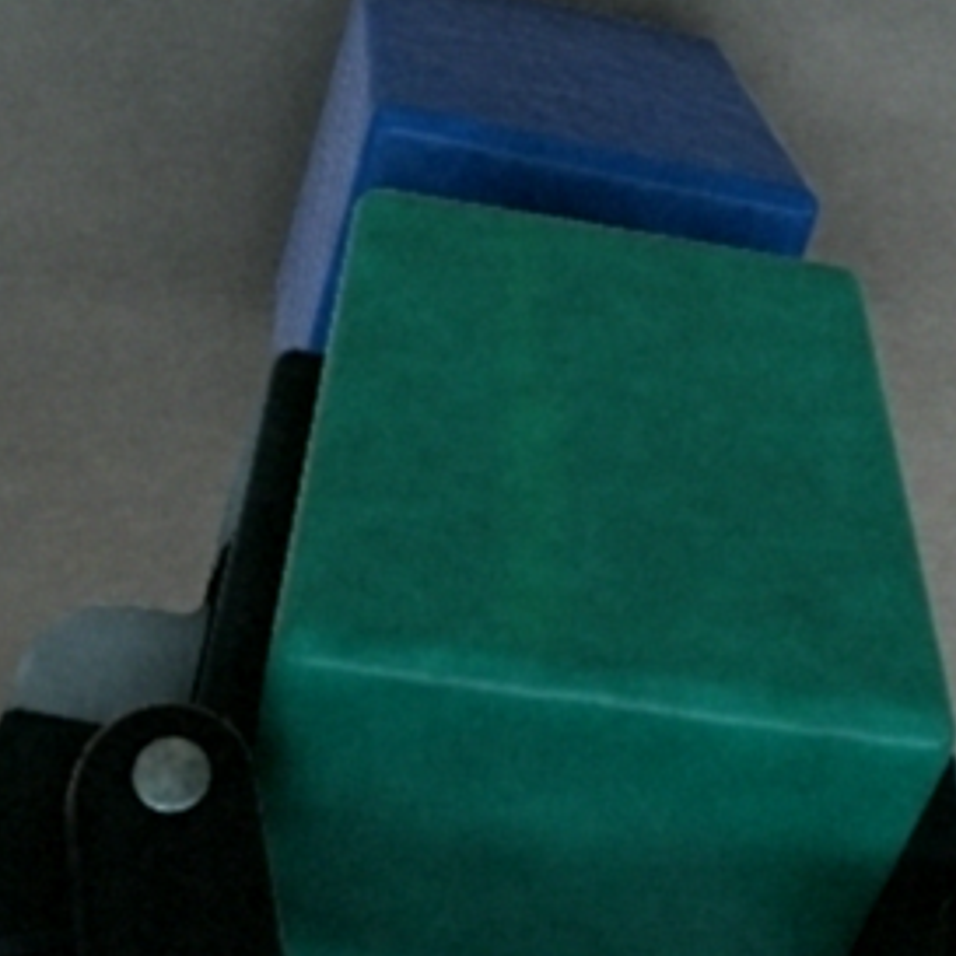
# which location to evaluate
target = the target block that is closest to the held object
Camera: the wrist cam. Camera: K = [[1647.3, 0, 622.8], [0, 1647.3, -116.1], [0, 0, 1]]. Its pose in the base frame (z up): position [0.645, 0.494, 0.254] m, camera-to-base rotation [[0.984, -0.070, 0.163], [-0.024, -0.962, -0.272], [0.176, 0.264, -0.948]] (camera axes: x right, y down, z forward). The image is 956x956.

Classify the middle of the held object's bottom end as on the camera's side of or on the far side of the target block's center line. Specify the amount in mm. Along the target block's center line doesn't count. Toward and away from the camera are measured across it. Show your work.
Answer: Leading end at (563, 404), target block at (547, 360)
Gap along the axis ≈ 9.1 mm
Pushed straight on, it lands at (551, 356)
Its miss has a component of 2.7 px towards the camera
Scale that way ≈ 8.11 px/mm
Offset = 2.7 / 8.11 = 0.3 mm
Final answer: 0.3 mm to the camera's side

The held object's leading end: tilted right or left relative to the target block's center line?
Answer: Right

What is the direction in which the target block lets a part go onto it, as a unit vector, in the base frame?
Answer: [0.00, 0.00, -1.00]

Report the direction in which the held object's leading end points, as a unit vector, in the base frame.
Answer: [0.16, 0.21, -0.96]

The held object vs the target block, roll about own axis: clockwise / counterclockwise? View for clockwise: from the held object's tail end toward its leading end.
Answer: Counterclockwise

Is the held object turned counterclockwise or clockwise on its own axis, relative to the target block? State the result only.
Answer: Counterclockwise

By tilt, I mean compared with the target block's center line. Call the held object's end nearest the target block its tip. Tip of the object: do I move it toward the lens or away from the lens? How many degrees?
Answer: Away from the lens, 11°

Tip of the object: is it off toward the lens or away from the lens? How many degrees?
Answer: Toward the lens, 11°

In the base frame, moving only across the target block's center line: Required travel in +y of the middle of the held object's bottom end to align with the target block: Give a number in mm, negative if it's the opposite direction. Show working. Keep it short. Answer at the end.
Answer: Move right ≈ -0.5 mm, along [0.98, 0.18, 0.00]
Move away from the camera ≈ 0.3 mm, along [0.18, -0.98, 0.00]
y: -0.5 × 0.18 + 0.3 × -0.98 = -0.4 mm
Final answer: -0.4

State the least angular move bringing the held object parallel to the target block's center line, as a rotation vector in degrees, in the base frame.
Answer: [-12, 9, 0]

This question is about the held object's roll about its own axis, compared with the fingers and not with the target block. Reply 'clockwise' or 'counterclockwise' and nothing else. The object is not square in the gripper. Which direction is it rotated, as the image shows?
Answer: counterclockwise

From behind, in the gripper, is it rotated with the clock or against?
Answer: against

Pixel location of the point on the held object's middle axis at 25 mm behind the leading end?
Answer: (560, 614)

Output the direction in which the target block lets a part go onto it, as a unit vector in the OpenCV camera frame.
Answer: [-0.18, -0.26, 0.95]

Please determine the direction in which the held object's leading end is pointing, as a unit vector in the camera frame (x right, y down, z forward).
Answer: [-0.02, -0.47, 0.88]

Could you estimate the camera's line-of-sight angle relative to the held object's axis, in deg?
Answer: 46
